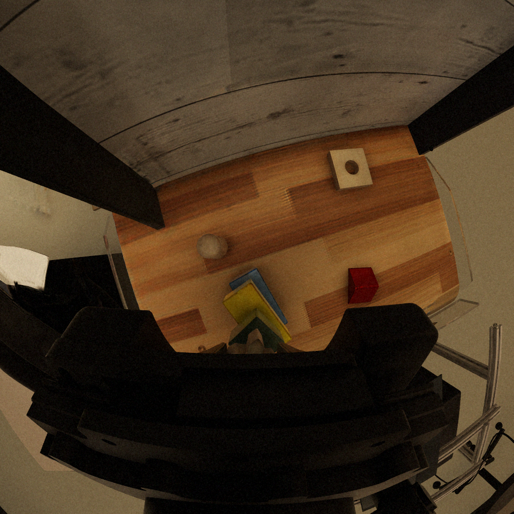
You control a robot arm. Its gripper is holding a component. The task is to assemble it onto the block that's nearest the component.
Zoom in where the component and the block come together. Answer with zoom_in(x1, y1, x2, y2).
zoom_in(190, 300, 300, 410)
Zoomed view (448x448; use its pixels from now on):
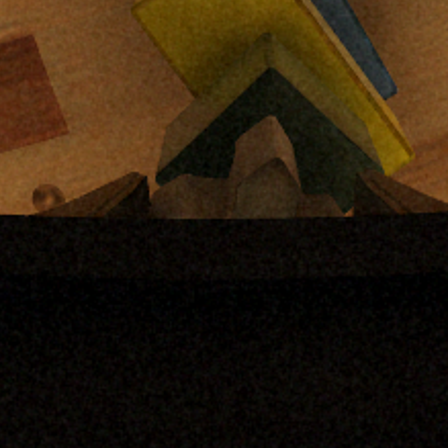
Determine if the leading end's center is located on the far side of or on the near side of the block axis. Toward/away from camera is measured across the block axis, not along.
far side
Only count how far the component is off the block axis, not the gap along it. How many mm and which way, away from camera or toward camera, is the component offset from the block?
2.3 mm away from the camera.
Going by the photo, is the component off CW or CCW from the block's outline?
It's off 10° CW.
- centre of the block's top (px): (271, 180)
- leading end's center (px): (251, 209)
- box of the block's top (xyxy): [151, 66, 389, 285]
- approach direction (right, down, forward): [-0.04, -0.02, 1.00]
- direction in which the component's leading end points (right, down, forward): [-0.03, 0.04, 1.00]
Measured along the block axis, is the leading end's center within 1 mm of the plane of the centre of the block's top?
no
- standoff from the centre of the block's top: 0.69 cm
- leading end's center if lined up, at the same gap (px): (272, 194)
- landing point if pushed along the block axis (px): (250, 194)
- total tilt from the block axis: 3 degrees
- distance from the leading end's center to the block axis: 0.44 cm
